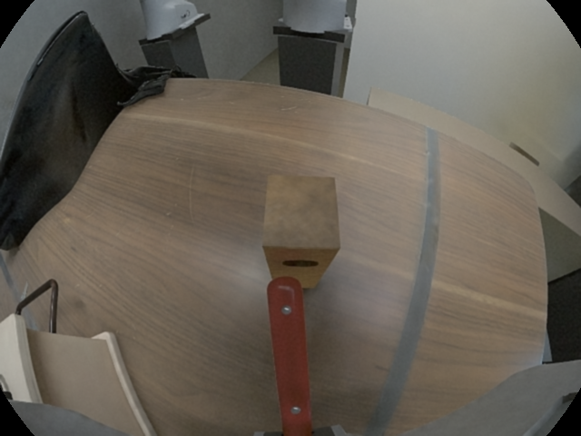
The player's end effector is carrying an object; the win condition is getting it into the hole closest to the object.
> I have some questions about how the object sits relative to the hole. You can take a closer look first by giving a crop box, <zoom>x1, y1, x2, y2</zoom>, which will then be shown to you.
<zoom>180, 210, 390, 420</zoom>
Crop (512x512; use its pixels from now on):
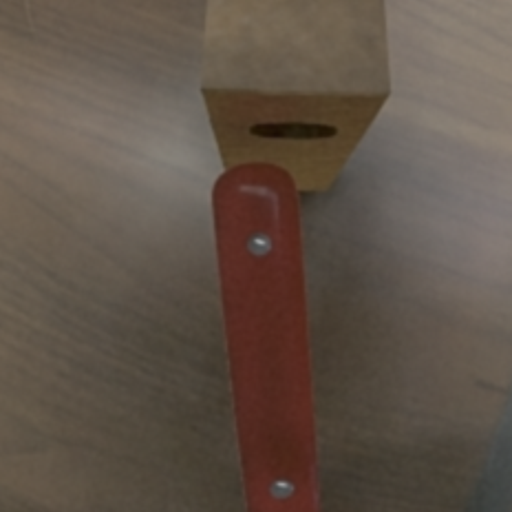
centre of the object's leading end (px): (252, 163)
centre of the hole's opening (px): (293, 131)
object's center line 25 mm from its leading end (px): (262, 287)
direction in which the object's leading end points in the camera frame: [-0.08, -0.90, 0.43]
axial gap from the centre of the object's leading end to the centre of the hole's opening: 6.6 mm
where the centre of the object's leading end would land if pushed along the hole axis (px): (253, 132)

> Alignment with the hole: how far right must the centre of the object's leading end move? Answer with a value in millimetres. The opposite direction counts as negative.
8.1

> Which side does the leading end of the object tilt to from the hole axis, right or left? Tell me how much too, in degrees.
6 degrees left

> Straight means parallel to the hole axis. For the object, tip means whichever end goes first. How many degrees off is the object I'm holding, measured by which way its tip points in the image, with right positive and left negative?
-6°

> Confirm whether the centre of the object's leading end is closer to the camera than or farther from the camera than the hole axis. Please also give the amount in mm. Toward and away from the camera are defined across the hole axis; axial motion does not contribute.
1.3 mm farther
